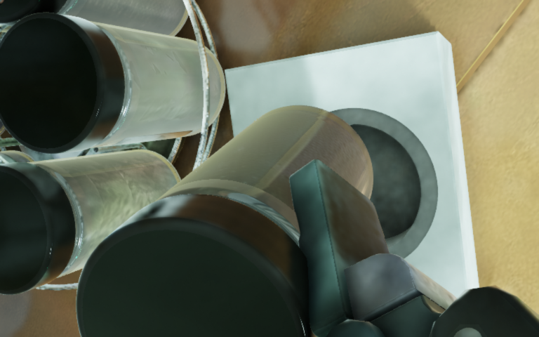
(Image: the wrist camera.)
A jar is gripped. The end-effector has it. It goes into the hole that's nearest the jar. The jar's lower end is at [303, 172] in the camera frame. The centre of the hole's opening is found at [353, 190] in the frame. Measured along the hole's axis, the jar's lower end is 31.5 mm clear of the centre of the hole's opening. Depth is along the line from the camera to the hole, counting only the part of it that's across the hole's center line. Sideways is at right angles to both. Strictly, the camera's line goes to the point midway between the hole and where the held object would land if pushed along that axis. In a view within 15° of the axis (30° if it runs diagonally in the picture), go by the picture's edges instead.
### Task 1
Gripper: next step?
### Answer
Swing the jar's rear end 13° up in the image, pivoting on its leading end. Shift the jar 12.2 mm down in the image and 3.3 mm toward the camera. Then guide it straight in.

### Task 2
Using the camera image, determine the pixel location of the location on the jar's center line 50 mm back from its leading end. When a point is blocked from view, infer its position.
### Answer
[255, 240]

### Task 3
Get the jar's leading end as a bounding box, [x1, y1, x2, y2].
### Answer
[237, 104, 373, 236]

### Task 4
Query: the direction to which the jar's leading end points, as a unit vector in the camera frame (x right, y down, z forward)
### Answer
[0.28, -0.31, 0.91]

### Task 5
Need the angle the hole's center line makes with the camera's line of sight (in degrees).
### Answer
16°

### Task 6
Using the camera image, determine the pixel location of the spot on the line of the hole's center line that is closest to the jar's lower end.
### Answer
[328, 204]

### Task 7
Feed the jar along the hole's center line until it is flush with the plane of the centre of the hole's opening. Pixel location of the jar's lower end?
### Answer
[330, 163]
